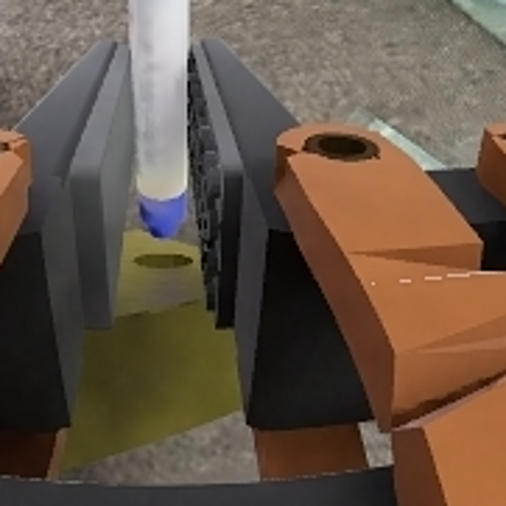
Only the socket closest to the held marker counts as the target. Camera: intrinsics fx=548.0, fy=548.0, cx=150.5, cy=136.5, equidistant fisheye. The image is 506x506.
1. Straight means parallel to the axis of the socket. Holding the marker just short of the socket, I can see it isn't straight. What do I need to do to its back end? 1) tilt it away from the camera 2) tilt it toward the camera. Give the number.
1

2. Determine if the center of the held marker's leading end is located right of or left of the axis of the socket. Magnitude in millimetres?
0.0 mm

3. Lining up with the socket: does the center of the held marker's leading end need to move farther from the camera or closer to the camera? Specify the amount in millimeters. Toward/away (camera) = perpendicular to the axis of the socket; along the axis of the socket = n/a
Can't tell exactly from this view: somewhere between 9.0 mm closer and 3.0 mm farther. A closer look or another angle would help.
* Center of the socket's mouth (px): [163, 260]
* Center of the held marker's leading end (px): [162, 229]
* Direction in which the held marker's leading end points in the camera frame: [0.03, 0.85, 0.53]
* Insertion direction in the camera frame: [0.01, 1.00, 0.02]
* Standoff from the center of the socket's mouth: 7.4 mm
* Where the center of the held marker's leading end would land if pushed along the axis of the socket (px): [162, 260]
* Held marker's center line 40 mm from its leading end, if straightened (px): [161, 58]
